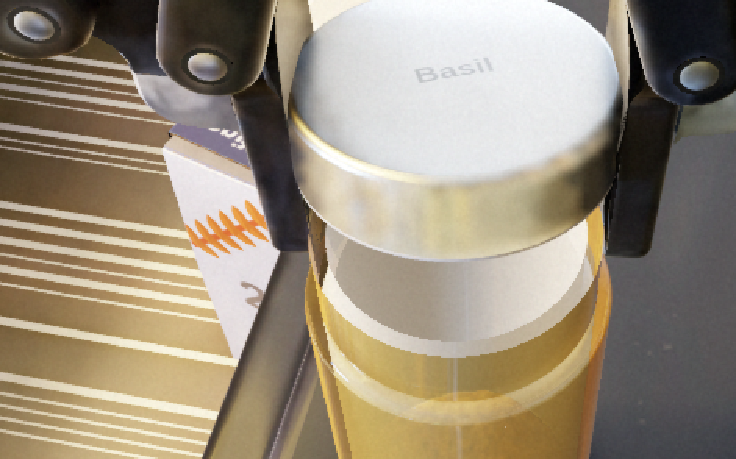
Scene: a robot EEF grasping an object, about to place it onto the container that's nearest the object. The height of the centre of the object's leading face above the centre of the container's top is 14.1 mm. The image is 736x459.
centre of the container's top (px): (458, 278)
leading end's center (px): (456, 150)
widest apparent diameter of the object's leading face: 326 px
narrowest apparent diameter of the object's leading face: 205 px
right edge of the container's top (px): (607, 272)
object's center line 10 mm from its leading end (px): (454, 91)
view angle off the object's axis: 51°
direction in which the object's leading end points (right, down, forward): [0.00, 0.75, 0.67]
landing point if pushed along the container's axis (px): (458, 213)

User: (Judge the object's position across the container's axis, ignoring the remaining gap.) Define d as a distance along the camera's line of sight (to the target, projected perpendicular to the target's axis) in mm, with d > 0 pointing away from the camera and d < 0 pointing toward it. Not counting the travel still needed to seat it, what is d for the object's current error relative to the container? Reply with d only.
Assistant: 11.4

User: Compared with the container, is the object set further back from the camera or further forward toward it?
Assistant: Further back

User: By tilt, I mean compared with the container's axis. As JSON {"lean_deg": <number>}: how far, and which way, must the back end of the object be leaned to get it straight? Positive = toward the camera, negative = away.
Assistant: {"lean_deg": 10}

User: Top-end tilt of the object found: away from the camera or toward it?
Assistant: The top end is tilted 10° away from the camera.
